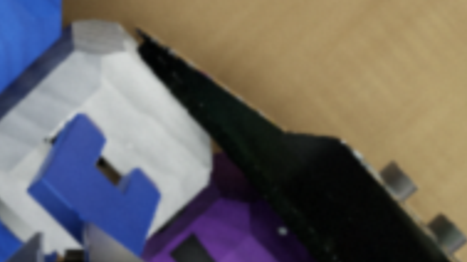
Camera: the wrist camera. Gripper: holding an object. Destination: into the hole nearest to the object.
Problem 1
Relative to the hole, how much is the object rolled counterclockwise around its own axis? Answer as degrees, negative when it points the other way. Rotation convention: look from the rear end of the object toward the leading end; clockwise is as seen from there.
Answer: +1
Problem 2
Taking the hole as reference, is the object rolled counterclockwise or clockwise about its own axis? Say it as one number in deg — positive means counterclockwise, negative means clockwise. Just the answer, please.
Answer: +1
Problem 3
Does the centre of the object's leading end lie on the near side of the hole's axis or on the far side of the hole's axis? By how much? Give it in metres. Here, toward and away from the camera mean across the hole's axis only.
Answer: 0.0058 m to the near side
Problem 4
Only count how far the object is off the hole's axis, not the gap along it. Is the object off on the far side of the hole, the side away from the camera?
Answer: No
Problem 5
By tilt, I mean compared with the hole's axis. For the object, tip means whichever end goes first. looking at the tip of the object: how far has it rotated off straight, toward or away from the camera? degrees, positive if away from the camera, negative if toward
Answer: -4°
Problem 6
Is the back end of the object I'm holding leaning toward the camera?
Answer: No.
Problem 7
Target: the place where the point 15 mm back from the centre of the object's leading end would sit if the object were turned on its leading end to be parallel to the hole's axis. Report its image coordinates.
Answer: [125, 191]
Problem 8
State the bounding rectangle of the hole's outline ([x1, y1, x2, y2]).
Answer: [49, 124, 148, 219]
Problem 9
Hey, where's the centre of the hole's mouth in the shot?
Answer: [99, 172]
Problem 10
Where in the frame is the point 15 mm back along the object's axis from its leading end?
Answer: [94, 202]
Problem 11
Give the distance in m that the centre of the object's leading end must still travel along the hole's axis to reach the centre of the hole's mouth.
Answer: 0.0081 m
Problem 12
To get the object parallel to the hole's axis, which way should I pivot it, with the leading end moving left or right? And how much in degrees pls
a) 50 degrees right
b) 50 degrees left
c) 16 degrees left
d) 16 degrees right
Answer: c
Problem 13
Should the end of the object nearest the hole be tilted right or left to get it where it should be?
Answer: left
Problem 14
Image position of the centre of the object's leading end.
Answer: [117, 150]
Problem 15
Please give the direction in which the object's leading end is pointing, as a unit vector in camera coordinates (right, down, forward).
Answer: [0.18, -0.37, 0.91]
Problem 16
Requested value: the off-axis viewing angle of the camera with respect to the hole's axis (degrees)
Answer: 21
